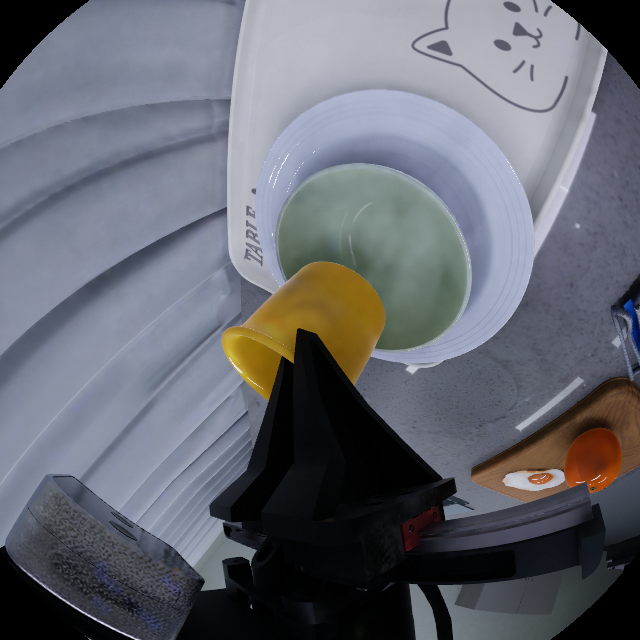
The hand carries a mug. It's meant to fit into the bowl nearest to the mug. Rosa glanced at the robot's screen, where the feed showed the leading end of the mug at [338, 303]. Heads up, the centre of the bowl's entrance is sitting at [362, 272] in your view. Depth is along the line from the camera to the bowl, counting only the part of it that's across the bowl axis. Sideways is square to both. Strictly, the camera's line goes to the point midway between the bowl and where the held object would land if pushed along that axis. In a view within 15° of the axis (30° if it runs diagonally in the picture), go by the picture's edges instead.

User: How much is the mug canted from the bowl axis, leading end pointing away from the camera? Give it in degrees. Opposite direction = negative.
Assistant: -6

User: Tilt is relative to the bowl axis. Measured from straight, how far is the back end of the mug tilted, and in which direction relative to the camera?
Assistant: 6°, away from the camera
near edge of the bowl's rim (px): [426, 193]
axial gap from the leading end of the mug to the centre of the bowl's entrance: 11.6 mm

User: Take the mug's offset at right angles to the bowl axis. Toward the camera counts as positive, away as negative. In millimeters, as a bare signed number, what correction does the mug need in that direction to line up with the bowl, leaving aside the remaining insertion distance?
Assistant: 24.2

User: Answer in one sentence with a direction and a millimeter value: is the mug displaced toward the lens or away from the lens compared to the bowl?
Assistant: It is displaced 24.2 mm away from the lens.
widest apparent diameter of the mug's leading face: 100 px
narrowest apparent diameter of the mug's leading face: 65 px
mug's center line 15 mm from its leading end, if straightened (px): [328, 316]
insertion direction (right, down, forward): [0.49, -0.58, 0.65]
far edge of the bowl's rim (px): [320, 323]
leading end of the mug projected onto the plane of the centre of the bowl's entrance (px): [346, 294]
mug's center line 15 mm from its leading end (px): [327, 318]
